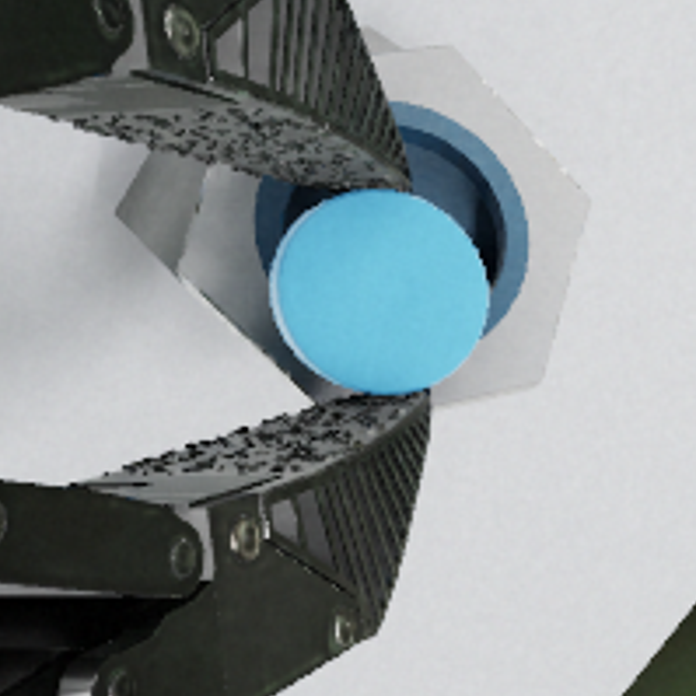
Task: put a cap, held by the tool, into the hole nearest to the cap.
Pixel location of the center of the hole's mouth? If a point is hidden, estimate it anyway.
(397, 232)
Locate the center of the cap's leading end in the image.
(376, 294)
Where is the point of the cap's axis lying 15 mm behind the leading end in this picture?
(386, 293)
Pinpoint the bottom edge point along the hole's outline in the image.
(397, 340)
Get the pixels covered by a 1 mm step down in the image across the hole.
5.5
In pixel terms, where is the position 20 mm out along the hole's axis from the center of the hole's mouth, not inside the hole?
(405, 205)
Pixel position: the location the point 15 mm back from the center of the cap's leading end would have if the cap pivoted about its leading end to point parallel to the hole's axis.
(381, 278)
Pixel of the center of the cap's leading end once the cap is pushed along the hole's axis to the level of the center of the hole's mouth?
(373, 303)
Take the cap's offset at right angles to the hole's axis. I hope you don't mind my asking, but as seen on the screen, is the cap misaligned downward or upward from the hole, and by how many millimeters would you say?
Downward, 13.2 mm
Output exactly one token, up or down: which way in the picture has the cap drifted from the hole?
down
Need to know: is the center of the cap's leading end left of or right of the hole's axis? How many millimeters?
Left, 4.1 mm
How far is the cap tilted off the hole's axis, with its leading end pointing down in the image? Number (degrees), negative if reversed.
-9
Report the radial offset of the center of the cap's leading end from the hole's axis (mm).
13.8 mm
